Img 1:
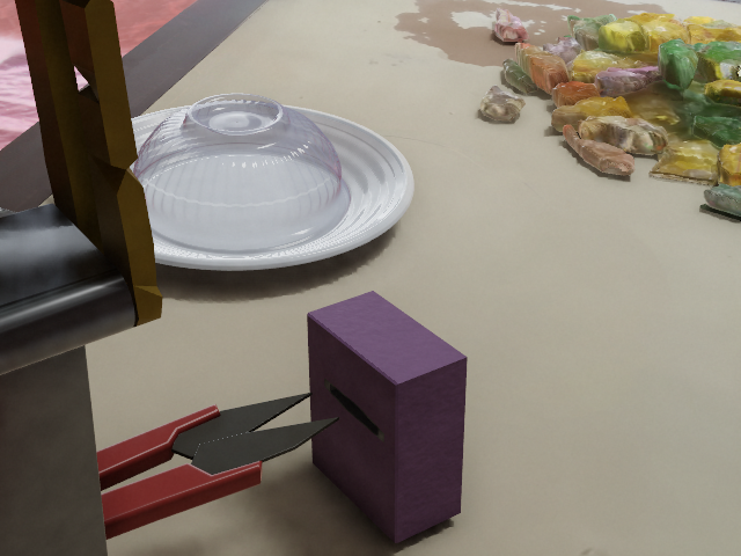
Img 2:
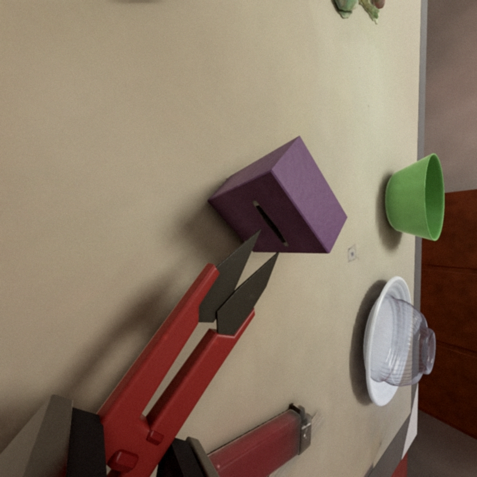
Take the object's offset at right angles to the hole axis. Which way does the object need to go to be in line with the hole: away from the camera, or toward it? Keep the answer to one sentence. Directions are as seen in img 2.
It needs to go away from the camera.

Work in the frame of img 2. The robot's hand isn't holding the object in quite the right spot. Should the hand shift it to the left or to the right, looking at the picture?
It should shift it to the left.

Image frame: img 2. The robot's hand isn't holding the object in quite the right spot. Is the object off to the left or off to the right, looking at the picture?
It's off to the right.
